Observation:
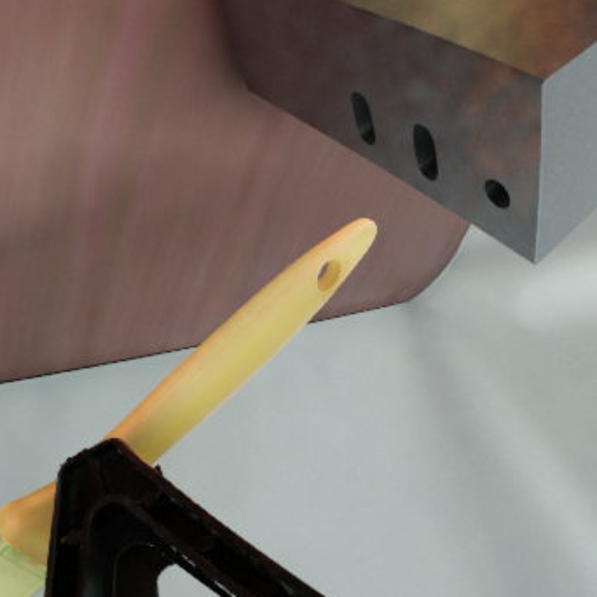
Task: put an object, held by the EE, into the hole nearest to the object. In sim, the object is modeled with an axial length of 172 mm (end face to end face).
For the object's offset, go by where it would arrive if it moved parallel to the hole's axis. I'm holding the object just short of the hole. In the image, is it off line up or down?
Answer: down

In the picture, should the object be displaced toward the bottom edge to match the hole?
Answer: No

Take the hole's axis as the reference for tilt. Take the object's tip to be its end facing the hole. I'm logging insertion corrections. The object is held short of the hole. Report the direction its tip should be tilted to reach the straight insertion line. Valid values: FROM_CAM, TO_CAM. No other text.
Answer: TO_CAM

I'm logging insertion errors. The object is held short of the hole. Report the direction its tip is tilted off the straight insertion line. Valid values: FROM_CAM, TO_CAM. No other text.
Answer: FROM_CAM

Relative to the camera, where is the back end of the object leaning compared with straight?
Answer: Toward the camera

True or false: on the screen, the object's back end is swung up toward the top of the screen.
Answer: False
